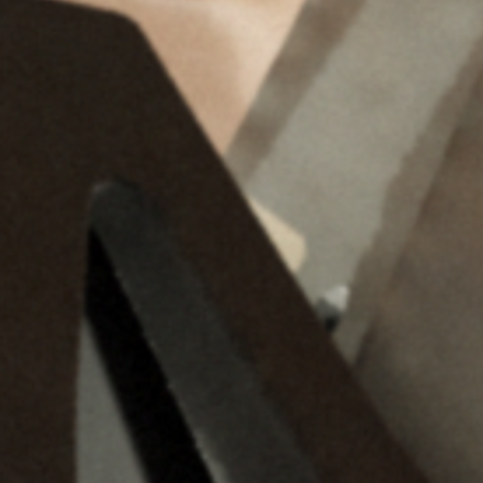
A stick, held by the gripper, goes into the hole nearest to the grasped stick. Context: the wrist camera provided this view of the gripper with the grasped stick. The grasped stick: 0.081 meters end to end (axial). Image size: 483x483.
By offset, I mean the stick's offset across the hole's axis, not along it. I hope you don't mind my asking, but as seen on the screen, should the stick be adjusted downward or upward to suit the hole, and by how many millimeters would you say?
Downward, 2.1 mm
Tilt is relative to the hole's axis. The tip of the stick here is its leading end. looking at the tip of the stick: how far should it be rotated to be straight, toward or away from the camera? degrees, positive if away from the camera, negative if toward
-12°
